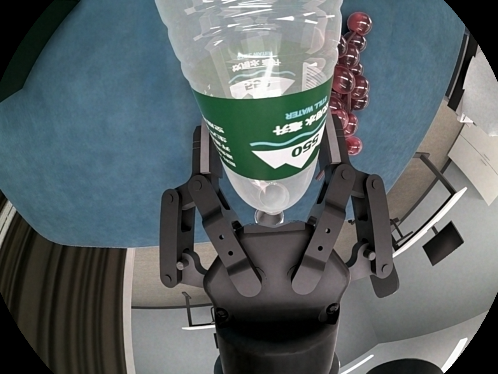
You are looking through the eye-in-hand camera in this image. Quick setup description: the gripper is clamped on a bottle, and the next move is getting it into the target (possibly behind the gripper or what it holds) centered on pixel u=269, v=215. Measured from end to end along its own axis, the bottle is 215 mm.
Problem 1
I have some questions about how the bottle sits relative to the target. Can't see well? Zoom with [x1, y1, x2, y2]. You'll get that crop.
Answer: [200, 130, 350, 280]
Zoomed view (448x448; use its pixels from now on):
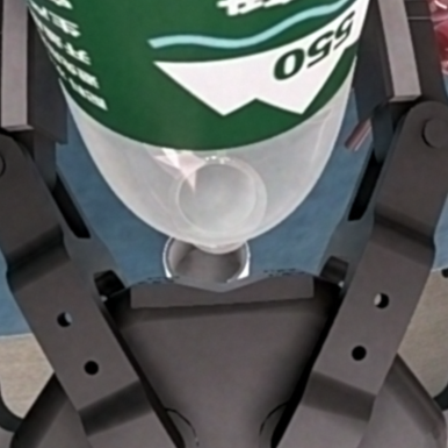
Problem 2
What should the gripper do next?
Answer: Tilt the bottle's back end 12° further from the camera, pivoting on its leading end. Shift the bottle 5.4 mm to the left and 7.8 mm nearer to the camera. Then slide it straight in.
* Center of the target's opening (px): [206, 254]
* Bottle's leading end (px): [218, 219]
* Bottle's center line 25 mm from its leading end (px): [216, 188]
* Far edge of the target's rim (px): [204, 223]
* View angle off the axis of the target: 32°
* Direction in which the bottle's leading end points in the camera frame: [0.14, 0.48, 0.87]
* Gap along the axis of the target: 10.6 mm
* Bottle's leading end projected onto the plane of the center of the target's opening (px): [219, 236]
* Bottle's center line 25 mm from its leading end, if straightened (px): [215, 174]
